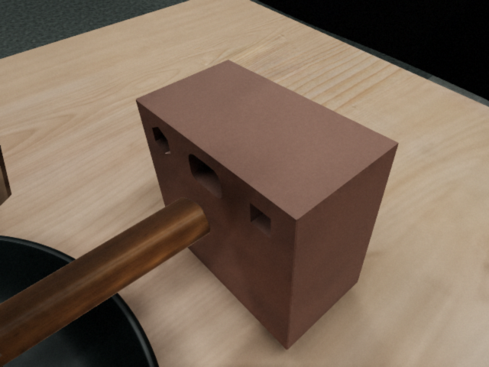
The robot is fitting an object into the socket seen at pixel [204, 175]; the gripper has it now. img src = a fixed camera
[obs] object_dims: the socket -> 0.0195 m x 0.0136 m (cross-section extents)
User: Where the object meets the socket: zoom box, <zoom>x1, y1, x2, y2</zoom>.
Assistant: <zoom>50, 60, 330, 340</zoom>
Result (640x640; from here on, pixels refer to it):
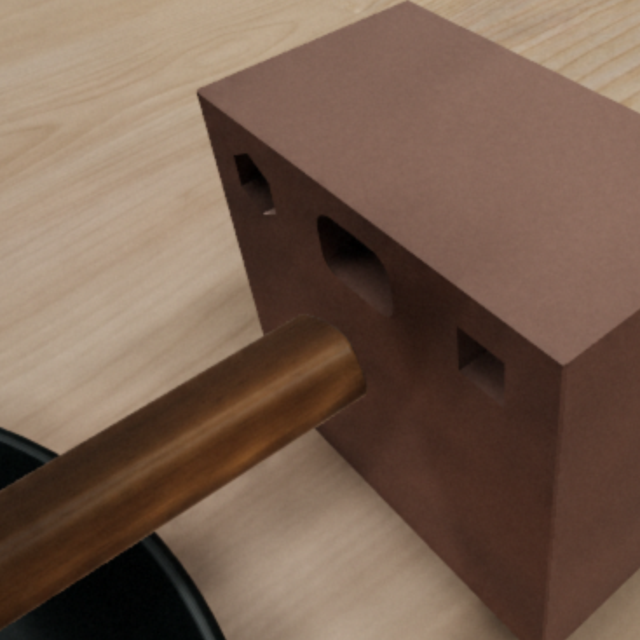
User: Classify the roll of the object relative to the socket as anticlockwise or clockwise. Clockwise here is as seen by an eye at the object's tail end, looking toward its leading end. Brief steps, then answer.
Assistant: Across its leading end, its midline runs from [329, 319] to [350, 377]
Matched to the socket, that would run from [335, 324] to [344, 372]
So it's rolled about 18° anticlockwise
Answer: anticlockwise
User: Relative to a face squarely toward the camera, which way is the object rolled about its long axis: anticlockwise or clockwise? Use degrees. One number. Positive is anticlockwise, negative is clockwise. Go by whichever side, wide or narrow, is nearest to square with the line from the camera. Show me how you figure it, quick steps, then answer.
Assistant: Across its leading end, its midline runs from [329, 319] to [350, 377]
Square to the camera, that would run from [320, 319] to [358, 379]
So it's rolled about 33° clockwise
Answer: -33
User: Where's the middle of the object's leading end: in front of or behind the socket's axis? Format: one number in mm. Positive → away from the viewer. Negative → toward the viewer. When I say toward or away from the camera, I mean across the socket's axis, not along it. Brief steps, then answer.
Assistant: Leading end at [339, 349], socket at [353, 264]
Gap along the axis ≈ 11.9 mm
Pushed straight in, it lands at [402, 309]
Its miss has a component of 18.1 px toward the viewer
Scale that way ≈ 2.52 px/mm
Offset = 18.1 / 2.52 = 7.2 mm
Answer: -7.2
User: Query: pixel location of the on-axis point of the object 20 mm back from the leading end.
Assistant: [220, 423]
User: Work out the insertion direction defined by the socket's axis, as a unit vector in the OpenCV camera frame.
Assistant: [0.75, -0.48, 0.46]
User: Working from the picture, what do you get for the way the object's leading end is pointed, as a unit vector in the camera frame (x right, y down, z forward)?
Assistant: [0.75, -0.47, 0.46]
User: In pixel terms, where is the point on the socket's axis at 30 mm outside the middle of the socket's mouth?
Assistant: [187, 362]
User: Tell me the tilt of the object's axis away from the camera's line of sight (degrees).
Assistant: 71
